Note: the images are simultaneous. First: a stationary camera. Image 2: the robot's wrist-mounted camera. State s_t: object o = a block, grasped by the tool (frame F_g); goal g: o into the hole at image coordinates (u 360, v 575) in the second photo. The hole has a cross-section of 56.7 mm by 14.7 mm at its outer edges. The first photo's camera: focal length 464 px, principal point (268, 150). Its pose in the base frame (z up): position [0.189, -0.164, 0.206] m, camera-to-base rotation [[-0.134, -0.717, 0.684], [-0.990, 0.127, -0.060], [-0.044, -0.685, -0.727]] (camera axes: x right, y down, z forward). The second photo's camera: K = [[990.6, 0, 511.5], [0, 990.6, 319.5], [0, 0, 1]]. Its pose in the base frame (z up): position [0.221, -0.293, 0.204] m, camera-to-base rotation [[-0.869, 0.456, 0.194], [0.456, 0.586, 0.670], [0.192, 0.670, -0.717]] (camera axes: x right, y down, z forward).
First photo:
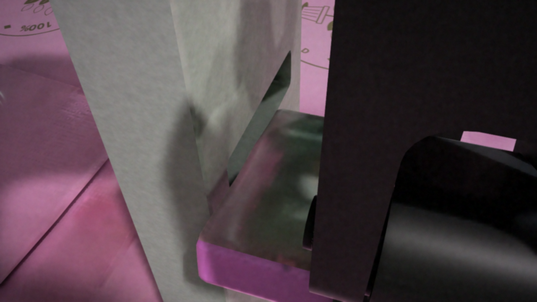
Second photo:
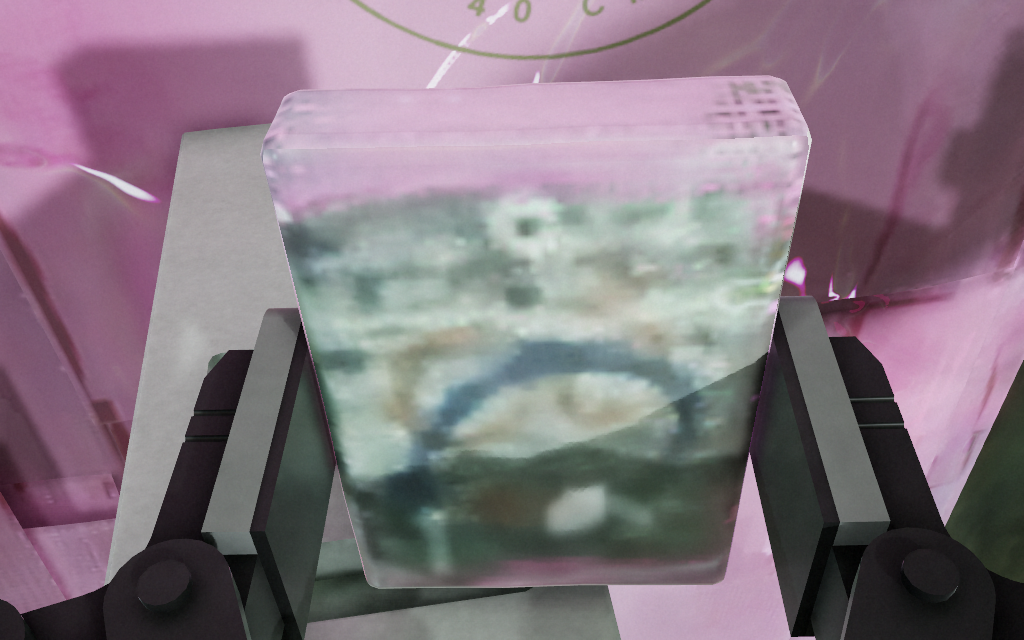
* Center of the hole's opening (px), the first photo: (264, 116)
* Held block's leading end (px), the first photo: (241, 180)
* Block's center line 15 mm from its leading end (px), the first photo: (298, 194)
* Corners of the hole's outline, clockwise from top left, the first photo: (291, 47), (290, 83), (231, 201), (226, 163)
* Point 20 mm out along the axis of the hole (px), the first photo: (328, 129)
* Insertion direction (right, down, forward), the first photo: [-0.95, -0.20, 0.25]
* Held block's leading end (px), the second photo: (544, 555)
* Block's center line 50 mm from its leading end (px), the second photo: (539, 324)
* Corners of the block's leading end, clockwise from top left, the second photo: (377, 523), (712, 517), (725, 589), (367, 594)
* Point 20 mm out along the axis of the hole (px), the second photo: (342, 501)
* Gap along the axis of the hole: 4 mm
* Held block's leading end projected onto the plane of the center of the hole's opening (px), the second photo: (544, 570)
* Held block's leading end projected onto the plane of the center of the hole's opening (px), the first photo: (225, 176)
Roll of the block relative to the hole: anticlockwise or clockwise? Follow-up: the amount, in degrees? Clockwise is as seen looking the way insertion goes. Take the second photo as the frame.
Clockwise, 8.8°
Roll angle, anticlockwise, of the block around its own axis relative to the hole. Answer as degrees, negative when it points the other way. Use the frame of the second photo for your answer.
-8.8
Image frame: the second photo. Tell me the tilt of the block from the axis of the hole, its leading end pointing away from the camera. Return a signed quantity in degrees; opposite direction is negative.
-1.1
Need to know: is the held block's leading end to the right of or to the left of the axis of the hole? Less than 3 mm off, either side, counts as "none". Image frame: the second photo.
Right
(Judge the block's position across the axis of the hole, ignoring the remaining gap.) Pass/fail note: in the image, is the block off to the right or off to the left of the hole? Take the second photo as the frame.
Off to the right
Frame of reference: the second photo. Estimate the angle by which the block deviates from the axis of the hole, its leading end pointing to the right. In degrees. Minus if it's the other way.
0.6
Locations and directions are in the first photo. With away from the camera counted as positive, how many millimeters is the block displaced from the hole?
-24 mm
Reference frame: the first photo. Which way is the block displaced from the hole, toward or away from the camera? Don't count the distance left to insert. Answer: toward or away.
toward
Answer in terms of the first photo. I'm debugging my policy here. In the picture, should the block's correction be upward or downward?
Upward
